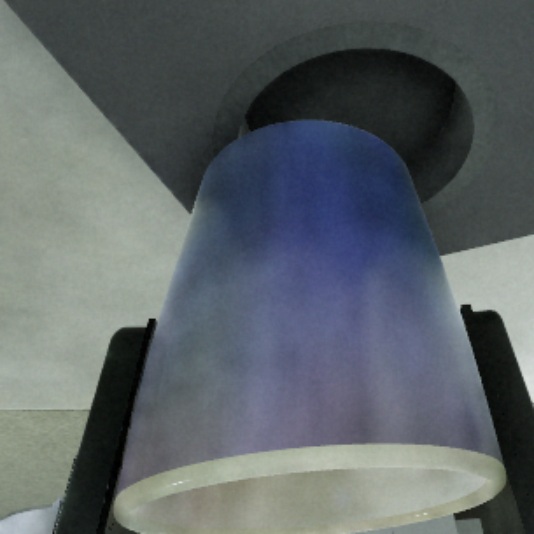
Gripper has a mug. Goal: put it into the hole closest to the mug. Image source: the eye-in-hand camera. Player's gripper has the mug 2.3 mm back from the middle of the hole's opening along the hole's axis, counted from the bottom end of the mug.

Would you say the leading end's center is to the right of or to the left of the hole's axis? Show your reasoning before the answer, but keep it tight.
Leading end at (308, 194), hole at (357, 151)
Gap along the axis ≈ 2.3 mm
Pushed straight in, it lands at (307, 187)
Its miss has a component of 52.7 px to the left
Scale that way ≈ 3.85 px/mm
Offset = 52.7 / 3.85 = 13.7 mm
=> Left
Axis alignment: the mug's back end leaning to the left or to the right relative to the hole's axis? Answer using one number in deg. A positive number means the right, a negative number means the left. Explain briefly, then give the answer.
Leading end at (308, 194)
50 mm back along its center line: (313, 398)
If it were straight, that would be at (316, 398)
The difference has a component of 3.2 px to the left
At about 5.43 px/mm, that's 3.2 / 5.43 = 0.6 mm
Its back end leans asin(0.6 / 50) = 1° that way, so its leading end points to the right
=> -1
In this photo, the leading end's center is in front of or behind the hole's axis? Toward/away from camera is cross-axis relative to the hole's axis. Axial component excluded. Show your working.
Leading end at (308, 194), hole at (357, 151)
Gap along the axis ≈ 2.3 mm
Pushed straight in, it lands at (307, 187)
Its miss has a component of 30.9 px away from the viewer
Scale that way ≈ 2.68 px/mm
Offset = 30.9 / 2.68 = 11.5 mm
=> Behind
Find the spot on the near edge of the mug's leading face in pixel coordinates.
(295, 116)
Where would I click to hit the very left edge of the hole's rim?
(240, 163)
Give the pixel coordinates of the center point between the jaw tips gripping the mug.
(311, 313)
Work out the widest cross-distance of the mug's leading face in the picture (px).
204 px
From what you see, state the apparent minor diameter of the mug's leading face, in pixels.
135 px
